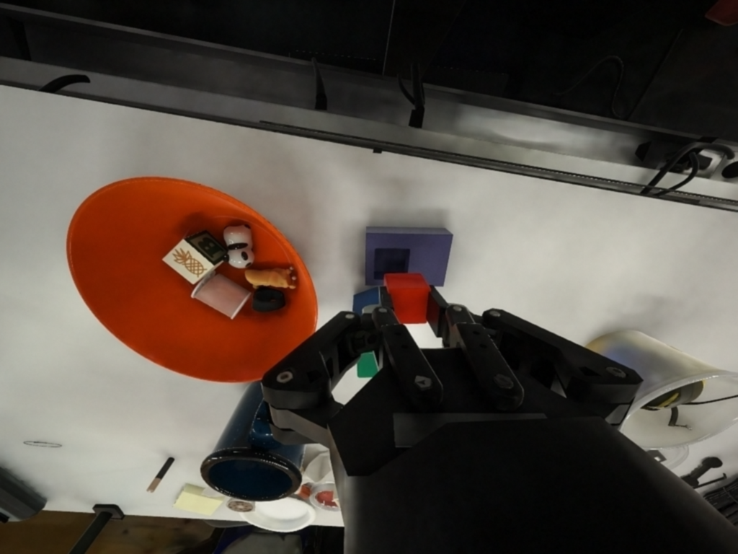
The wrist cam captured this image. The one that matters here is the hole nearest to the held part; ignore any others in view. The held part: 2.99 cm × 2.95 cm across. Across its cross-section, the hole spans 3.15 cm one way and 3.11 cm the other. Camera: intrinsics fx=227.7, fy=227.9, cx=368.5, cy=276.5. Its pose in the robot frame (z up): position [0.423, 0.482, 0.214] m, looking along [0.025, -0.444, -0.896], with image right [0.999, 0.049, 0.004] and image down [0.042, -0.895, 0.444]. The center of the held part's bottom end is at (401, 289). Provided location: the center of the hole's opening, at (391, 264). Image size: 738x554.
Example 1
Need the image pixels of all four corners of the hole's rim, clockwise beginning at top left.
(374, 247), (410, 248), (407, 280), (373, 279)
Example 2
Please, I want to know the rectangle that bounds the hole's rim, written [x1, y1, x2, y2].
[373, 247, 410, 280]
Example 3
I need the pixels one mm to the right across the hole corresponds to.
1.1
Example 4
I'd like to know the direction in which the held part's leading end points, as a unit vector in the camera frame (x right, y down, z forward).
[-0.03, -0.38, 0.92]
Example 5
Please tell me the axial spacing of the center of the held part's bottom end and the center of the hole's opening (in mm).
27 mm
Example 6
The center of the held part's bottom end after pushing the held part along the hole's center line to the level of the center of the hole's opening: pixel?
(397, 274)
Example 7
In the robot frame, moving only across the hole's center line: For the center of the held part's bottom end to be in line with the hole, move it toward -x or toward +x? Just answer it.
-x
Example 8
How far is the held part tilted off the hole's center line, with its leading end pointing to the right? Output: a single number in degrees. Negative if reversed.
-2
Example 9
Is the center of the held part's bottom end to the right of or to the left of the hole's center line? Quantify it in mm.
right, 3 mm
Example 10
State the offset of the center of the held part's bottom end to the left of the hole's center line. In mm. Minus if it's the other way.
-3
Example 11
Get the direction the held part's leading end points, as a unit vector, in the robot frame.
[-0.02, -0.07, -1.00]
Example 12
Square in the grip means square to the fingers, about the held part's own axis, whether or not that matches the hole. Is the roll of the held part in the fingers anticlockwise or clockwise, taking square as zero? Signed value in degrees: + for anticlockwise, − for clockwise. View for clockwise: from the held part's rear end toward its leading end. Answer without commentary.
+1
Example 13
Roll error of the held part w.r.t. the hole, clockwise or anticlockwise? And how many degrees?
anticlockwise, 1°
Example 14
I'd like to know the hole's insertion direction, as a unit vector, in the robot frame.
[0.00, 0.00, -1.00]
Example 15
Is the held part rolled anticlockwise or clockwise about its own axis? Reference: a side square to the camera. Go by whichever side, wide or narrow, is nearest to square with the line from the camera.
clockwise
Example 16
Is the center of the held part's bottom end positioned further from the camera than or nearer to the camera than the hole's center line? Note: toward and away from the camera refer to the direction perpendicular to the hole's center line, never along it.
further
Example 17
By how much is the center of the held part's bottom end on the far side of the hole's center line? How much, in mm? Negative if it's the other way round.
+12
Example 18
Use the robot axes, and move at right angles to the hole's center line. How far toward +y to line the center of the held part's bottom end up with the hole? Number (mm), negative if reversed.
+10
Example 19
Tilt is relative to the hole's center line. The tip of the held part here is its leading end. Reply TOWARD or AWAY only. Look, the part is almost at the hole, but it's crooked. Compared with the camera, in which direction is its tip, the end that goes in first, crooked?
AWAY
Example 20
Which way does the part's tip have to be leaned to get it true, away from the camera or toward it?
Toward
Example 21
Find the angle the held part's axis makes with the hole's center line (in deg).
4°
